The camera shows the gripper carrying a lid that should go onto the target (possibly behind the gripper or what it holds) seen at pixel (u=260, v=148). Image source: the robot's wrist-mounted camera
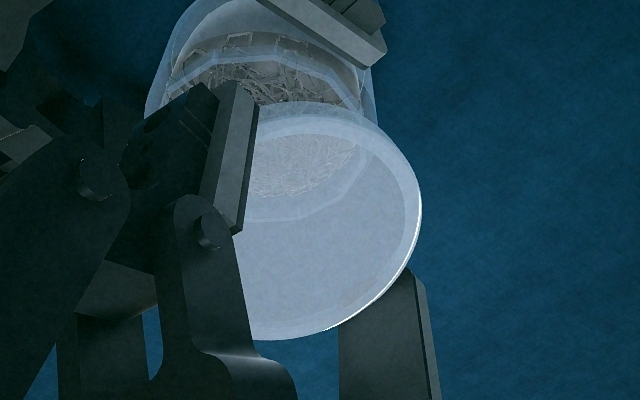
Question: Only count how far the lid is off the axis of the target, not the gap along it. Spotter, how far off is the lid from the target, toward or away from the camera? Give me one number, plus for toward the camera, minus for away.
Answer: -4 mm

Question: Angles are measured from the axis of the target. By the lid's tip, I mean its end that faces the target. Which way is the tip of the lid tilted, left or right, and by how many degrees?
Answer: Left, 14 degrees

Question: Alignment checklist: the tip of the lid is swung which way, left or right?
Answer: left

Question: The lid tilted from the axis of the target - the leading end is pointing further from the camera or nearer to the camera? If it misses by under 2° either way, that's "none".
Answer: Further

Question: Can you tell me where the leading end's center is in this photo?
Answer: x=289, y=223

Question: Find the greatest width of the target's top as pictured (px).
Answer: 217 px

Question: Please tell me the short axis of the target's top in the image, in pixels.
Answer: 167 px

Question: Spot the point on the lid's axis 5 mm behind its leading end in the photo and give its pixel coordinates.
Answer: x=293, y=235

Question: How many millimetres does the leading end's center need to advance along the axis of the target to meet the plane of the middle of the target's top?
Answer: 21 mm

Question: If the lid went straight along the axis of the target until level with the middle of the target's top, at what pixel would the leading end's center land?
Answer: x=292, y=164

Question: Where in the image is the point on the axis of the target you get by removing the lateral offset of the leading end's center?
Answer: x=254, y=207

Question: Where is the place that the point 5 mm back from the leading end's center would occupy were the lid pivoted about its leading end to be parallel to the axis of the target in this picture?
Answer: x=288, y=239

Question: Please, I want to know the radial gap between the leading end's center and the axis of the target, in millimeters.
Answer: 9 mm
